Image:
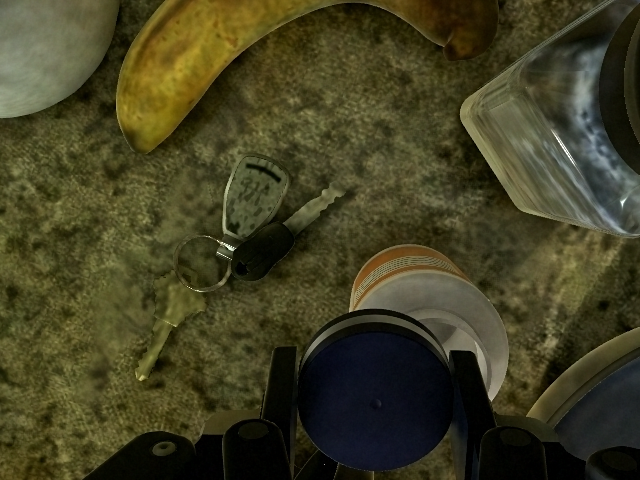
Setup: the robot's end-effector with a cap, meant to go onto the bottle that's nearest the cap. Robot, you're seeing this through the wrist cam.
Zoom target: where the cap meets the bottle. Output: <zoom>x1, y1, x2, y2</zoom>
<zoom>170, 90, 560, 480</zoom>
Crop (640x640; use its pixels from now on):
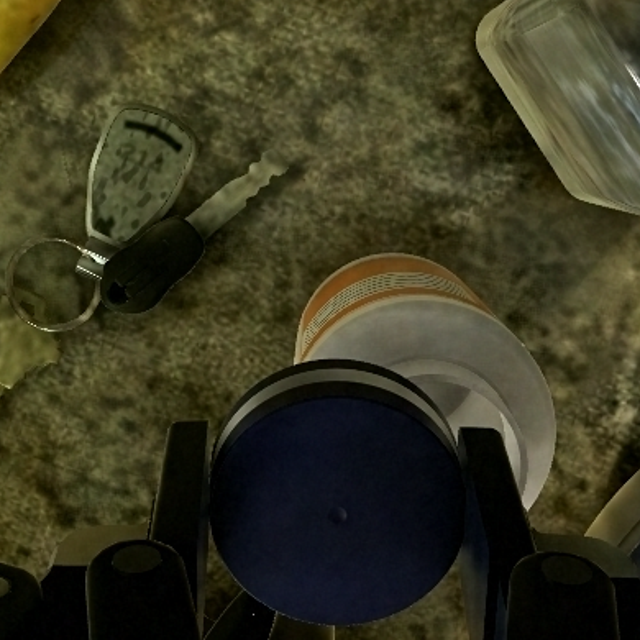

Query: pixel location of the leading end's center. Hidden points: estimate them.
[334, 472]

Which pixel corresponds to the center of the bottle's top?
[432, 466]

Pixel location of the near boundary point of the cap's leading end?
[310, 359]

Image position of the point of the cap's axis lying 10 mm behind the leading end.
[336, 504]

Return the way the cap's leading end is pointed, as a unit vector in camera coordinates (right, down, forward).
[0.04, -0.28, 0.96]

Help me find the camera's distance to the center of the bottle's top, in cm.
18.8 cm

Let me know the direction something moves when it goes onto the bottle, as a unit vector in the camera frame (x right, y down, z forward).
[0.07, -0.10, 0.99]

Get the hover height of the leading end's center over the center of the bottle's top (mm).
8.1

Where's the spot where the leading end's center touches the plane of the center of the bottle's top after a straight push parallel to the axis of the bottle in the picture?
[333, 457]

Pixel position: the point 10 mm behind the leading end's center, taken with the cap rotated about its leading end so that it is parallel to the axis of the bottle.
[335, 493]

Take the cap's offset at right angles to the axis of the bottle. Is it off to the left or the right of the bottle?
left

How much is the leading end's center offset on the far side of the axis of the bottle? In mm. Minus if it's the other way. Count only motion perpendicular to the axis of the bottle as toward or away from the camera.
-4.4

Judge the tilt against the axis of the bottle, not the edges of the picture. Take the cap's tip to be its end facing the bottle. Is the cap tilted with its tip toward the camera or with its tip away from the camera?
It's tilted 10° with its tip toward the camera.

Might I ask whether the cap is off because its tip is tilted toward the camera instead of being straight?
Yes
